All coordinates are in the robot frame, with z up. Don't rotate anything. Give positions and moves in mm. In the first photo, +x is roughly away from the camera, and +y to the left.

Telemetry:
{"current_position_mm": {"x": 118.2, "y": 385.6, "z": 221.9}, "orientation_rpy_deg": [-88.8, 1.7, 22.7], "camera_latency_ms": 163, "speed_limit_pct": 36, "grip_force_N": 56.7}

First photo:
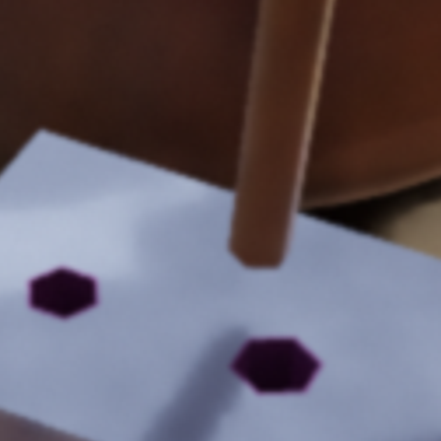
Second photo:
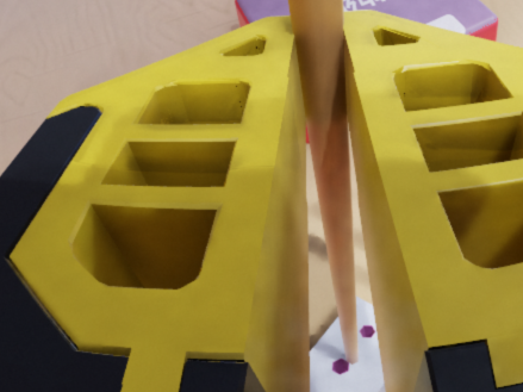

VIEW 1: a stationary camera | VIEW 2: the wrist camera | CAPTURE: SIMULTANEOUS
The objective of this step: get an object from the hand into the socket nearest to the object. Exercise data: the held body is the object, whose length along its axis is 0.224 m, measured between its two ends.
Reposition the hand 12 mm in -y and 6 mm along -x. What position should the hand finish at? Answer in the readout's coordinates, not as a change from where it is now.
{"x": 112.2, "y": 373.6, "z": 221.9}

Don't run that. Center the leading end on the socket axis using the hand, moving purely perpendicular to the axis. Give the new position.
{"x": 114.0, "y": 383.2, "z": 221.9}
